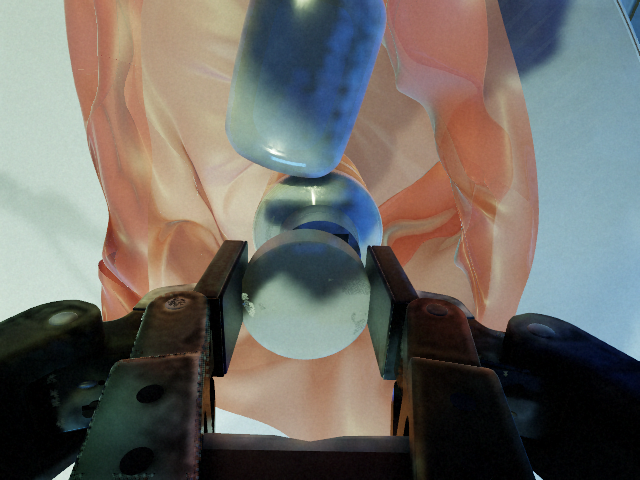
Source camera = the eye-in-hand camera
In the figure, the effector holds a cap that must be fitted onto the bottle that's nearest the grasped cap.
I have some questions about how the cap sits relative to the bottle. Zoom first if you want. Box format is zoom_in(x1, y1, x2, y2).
zoom_in(210, 150, 430, 370)
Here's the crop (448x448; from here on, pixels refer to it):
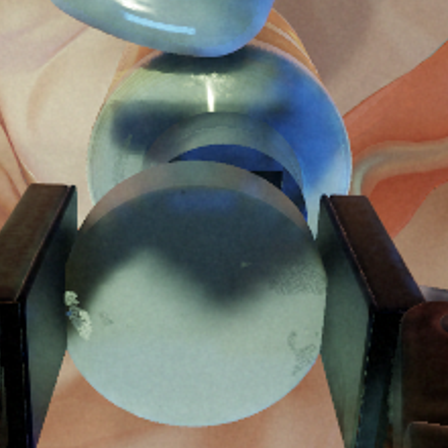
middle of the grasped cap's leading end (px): (195, 279)
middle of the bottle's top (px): (222, 223)
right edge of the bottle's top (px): (308, 221)
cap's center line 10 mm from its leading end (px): (195, 311)
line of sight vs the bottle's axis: 26.5 deg
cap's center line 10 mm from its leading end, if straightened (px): (195, 314)
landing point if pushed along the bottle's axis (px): (196, 222)
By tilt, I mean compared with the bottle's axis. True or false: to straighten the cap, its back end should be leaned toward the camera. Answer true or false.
false
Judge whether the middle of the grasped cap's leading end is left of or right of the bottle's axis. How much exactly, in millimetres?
4.8 mm left
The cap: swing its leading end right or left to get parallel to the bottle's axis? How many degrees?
0.2 deg right
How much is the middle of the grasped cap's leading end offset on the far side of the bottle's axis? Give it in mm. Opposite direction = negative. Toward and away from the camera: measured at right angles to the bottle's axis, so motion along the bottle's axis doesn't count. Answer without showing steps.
-0.5
